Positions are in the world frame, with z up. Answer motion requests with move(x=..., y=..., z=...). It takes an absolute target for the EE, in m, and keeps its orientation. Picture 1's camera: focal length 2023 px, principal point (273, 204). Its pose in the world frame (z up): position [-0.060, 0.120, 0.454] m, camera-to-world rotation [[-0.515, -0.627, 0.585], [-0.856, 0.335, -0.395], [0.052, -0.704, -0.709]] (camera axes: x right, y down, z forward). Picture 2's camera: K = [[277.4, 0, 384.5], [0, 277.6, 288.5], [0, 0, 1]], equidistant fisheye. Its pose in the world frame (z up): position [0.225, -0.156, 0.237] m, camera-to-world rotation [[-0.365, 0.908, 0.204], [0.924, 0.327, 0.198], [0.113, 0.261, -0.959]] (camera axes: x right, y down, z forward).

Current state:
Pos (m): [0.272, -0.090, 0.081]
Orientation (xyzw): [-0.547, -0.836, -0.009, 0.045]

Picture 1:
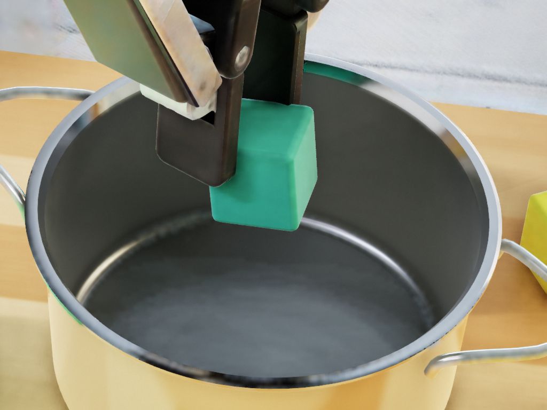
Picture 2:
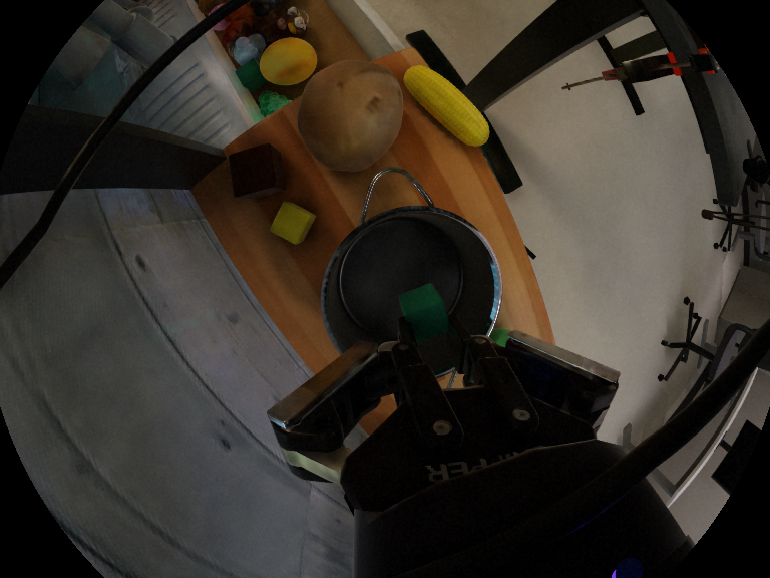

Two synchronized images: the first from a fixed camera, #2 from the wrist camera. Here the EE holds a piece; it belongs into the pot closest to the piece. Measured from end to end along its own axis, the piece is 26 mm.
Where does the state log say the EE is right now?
[0.272, -0.090, 0.081]

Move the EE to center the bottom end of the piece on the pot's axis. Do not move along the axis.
move(x=0.273, y=-0.090, z=0.081)

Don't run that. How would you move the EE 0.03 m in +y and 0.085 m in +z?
move(x=0.272, y=-0.060, z=0.166)
